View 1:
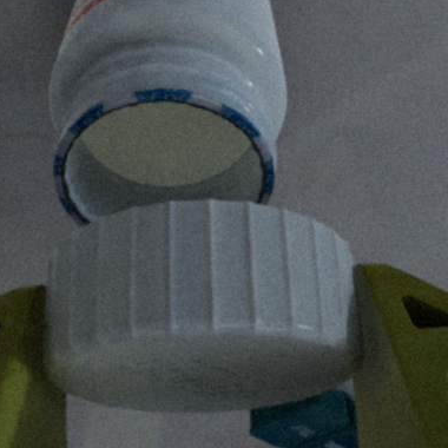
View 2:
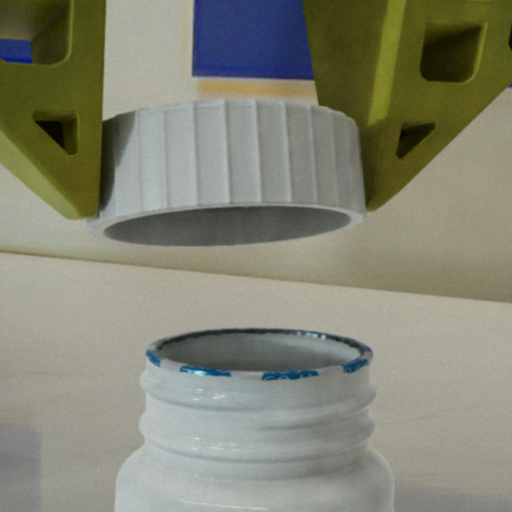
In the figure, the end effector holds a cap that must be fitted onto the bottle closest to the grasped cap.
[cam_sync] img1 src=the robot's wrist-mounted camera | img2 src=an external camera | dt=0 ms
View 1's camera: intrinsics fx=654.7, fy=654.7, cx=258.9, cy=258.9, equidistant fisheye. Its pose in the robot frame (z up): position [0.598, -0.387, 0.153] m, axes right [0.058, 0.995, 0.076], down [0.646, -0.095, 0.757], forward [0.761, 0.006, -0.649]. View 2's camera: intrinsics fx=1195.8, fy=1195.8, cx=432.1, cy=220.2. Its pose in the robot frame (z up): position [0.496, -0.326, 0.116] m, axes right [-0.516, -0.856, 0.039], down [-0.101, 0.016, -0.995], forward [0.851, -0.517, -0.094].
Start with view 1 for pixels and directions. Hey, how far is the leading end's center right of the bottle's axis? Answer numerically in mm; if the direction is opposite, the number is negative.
5.7

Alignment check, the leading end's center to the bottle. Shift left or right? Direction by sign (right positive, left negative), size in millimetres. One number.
-5.7

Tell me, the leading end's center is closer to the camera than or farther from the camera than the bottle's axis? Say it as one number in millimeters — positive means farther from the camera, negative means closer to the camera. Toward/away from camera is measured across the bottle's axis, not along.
-0.8

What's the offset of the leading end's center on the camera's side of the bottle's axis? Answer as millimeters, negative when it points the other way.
0.8

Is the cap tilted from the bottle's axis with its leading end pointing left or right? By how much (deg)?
Left, 1°

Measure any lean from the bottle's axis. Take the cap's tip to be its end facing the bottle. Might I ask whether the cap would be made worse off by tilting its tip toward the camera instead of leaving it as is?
Yes

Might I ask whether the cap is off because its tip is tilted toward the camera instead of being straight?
Yes
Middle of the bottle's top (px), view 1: (163,184)
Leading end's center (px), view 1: (200,274)
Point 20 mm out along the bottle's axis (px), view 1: (159,283)
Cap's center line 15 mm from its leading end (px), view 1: (204,380)
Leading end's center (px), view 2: (229,228)
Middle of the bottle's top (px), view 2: (261,347)
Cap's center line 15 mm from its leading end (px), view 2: (224,132)
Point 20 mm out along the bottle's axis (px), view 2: (264,221)
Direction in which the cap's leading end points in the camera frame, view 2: [0.08, 0.99, -0.15]
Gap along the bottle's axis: 19.1 mm
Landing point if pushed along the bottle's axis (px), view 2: (226,350)
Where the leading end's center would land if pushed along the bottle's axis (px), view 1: (198,181)
